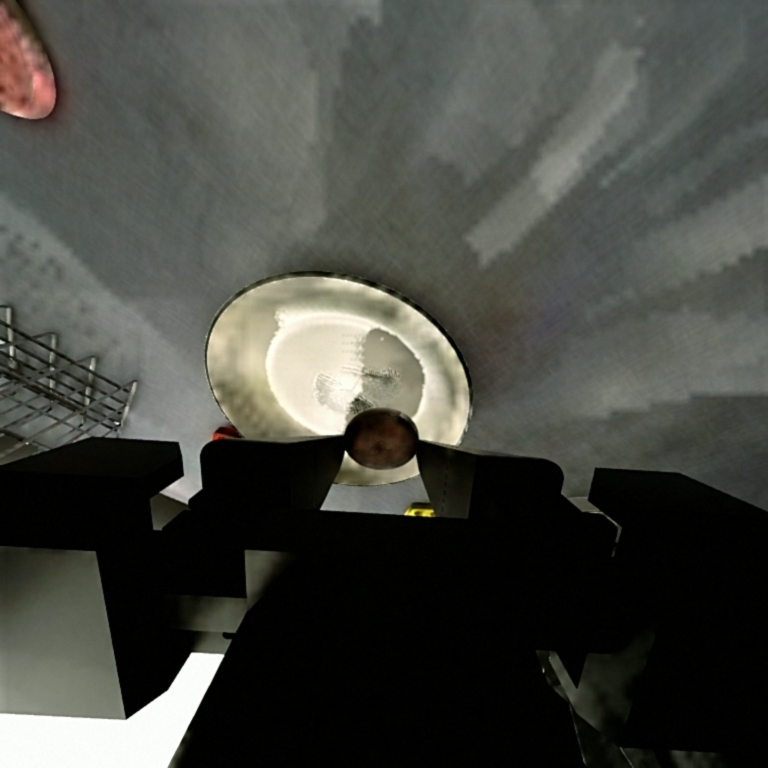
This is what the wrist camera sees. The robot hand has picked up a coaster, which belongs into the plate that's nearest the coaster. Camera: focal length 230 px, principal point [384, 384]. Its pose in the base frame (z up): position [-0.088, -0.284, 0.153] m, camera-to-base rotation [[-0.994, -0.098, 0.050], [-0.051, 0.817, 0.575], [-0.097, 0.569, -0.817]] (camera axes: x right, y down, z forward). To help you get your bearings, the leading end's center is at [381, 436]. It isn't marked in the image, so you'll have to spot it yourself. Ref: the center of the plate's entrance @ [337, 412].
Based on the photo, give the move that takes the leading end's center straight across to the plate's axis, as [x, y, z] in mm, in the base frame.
[32.5, -2.5, 0.0]
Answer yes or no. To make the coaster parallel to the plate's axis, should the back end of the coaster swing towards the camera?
no
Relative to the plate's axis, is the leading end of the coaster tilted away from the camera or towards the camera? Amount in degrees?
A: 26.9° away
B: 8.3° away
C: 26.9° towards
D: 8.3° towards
B
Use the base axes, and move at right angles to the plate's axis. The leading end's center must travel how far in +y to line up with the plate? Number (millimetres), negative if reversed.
-3
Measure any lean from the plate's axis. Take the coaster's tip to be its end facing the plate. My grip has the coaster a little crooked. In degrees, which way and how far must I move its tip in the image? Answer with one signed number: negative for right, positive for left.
-2.2°
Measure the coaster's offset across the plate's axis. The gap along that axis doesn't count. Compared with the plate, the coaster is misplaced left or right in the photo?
Right
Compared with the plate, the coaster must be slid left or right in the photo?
Left
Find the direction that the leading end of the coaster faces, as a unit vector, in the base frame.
[0.07, 0.13, -0.99]
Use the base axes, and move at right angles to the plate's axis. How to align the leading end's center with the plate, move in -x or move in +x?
+x
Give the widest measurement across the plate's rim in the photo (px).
267
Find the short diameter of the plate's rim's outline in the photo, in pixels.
196
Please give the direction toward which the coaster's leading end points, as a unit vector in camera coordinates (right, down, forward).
[0.02, -0.46, 0.89]
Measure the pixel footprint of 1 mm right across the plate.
1.5
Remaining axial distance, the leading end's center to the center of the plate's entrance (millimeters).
14 mm
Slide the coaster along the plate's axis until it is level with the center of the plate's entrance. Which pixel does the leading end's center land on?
[383, 420]
